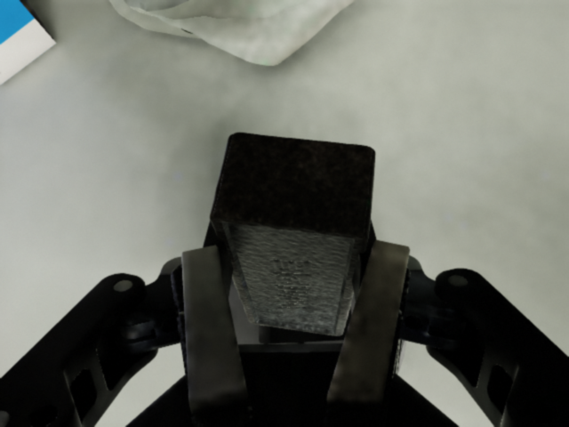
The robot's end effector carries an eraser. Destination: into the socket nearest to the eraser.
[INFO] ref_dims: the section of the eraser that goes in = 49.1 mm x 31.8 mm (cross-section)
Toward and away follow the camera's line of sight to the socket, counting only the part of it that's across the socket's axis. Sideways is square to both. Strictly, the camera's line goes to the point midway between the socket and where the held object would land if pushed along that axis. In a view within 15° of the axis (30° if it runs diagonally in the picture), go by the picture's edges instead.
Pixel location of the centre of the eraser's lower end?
[299, 301]

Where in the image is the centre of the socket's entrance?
[304, 310]

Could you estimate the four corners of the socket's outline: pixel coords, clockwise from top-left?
[259, 284], [349, 277], [353, 339], [258, 344]

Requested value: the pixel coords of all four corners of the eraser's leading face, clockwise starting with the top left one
[262, 267], [345, 278], [339, 337], [251, 324]

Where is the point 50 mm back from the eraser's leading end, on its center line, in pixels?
[298, 267]

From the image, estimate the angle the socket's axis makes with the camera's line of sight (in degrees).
18 degrees

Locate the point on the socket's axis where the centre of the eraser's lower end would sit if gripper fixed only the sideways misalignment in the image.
[298, 301]

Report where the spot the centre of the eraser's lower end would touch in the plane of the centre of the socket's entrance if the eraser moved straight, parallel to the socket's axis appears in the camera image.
[305, 310]

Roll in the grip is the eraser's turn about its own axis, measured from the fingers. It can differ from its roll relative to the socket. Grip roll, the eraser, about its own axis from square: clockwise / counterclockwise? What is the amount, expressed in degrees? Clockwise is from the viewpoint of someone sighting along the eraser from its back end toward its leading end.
clockwise, 9 degrees

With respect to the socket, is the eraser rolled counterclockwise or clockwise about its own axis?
clockwise

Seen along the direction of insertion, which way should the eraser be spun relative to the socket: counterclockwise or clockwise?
It should be spun counterclockwise.

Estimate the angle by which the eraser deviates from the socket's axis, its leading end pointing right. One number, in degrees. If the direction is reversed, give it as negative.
-8

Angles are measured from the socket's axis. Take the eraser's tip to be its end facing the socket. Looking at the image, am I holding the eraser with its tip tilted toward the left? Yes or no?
Yes

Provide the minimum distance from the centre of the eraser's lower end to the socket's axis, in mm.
0.4 mm
